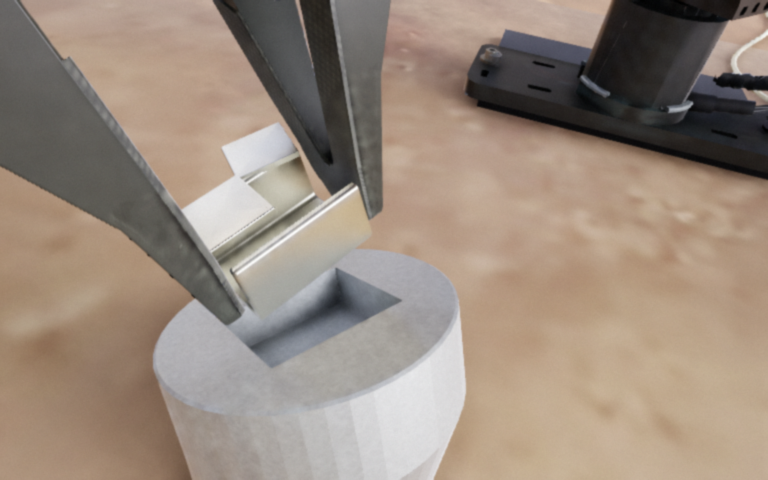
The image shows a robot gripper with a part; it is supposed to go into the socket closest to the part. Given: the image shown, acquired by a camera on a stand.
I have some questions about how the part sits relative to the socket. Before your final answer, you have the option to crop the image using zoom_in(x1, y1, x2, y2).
zoom_in(110, 50, 490, 430)
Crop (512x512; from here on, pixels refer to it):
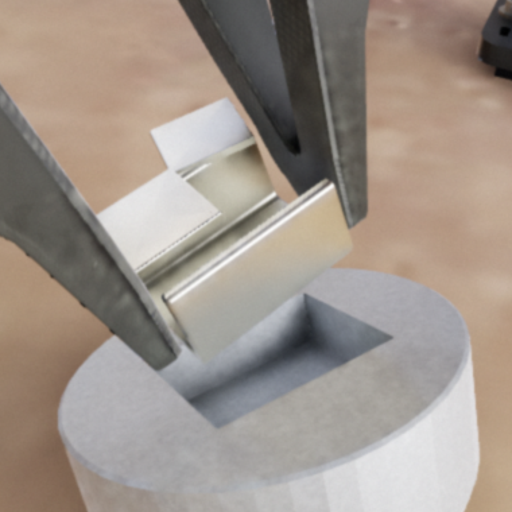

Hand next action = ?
Swing the part's tail end 9.6° to the right and 21.3° away from the viewer, pivoting on its leading end. Shift the part 2.3 mm away from the viewer. Then slide it straight in.

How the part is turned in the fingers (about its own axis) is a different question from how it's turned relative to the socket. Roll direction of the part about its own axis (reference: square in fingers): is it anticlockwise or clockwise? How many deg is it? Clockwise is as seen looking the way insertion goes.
anticlockwise, 1.9°

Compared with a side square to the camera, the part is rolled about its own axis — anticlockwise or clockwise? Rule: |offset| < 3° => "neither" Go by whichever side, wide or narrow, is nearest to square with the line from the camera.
anticlockwise
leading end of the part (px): (245, 277)
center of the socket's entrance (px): (267, 349)
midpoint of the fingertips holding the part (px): (255, 279)
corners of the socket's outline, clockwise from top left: (144, 361), (304, 292), (394, 337), (217, 429)
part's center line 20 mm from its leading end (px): (206, 194)
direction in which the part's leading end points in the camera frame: [0.19, 0.68, 0.70]
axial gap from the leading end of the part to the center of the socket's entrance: 16.7 mm
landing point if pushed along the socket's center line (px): (263, 356)
